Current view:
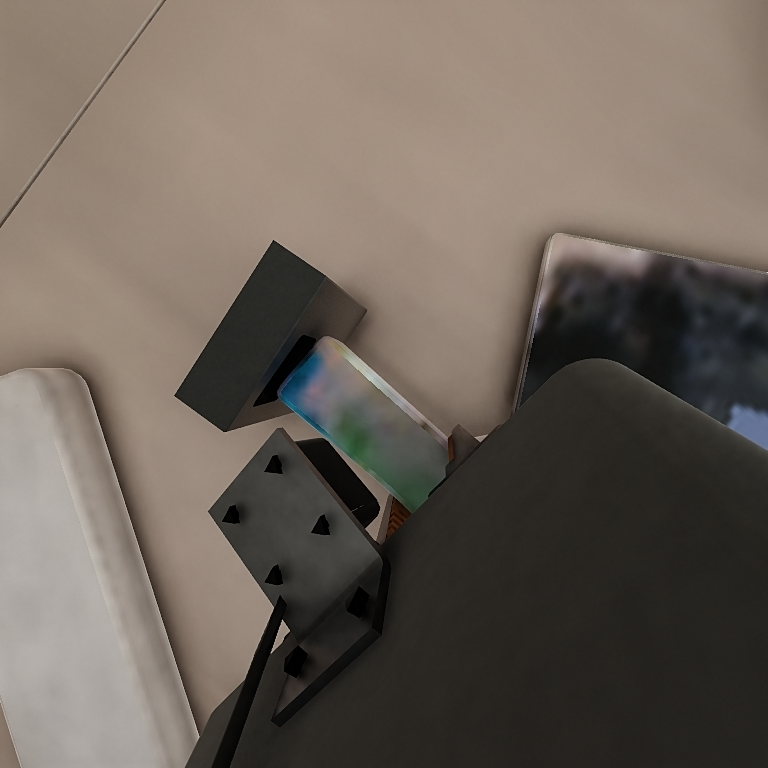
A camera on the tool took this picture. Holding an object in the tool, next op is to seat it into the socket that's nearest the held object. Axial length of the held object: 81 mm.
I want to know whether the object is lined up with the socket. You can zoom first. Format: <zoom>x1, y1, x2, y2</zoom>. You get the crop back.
<zoom>220, 260, 500, 540</zoom>
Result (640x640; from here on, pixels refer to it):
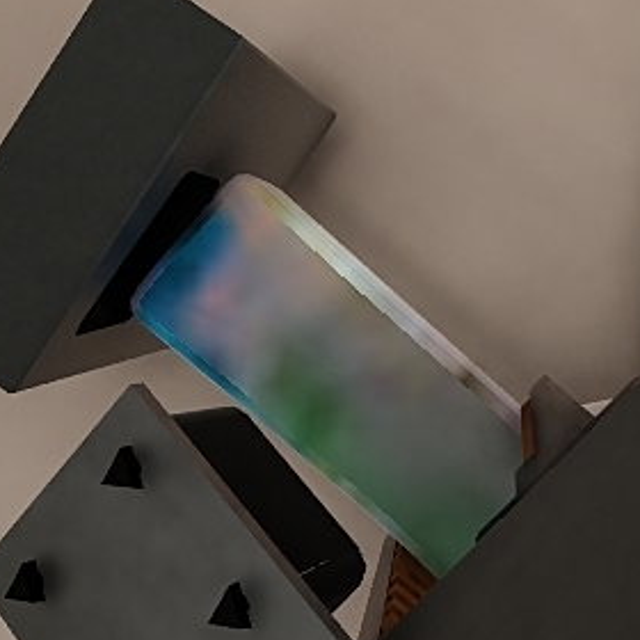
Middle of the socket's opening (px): (152, 253)
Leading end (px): (196, 235)
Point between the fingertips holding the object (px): (496, 488)
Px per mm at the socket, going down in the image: 6.1
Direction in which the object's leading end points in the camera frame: [-0.76, -0.65, 0.08]
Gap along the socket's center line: 2.3 mm
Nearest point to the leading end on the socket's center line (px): (163, 261)
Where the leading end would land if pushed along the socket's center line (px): (185, 228)
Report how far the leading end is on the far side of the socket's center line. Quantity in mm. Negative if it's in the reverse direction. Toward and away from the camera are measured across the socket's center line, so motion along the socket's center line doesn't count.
7.9
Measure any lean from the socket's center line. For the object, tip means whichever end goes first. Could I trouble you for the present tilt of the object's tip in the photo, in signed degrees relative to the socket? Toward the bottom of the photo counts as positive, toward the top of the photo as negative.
-6°
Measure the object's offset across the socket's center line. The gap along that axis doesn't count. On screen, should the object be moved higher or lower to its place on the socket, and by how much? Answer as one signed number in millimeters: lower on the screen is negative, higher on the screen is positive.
-6.7 mm
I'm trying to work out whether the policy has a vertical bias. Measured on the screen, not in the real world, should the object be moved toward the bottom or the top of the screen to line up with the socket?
Bottom
